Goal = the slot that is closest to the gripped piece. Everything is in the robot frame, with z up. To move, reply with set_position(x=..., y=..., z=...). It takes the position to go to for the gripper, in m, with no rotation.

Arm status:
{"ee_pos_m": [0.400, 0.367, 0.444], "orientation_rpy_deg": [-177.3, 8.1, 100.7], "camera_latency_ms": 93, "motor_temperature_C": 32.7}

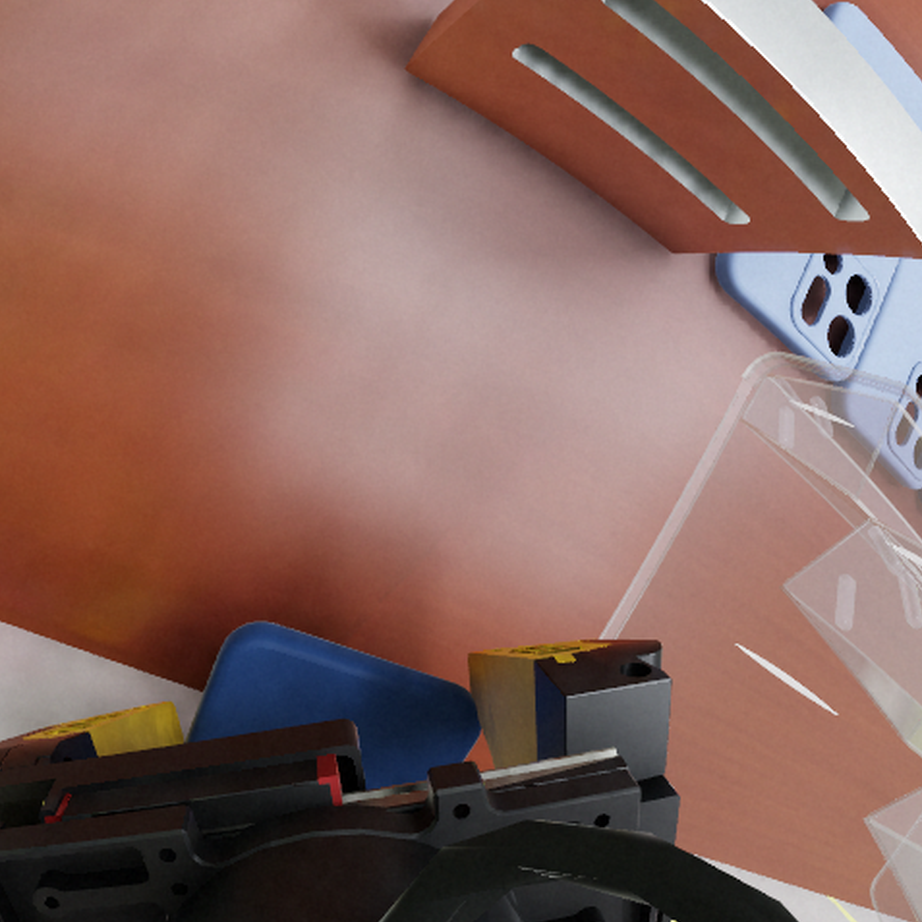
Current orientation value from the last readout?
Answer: [-177.3, 8.1, 100.7]
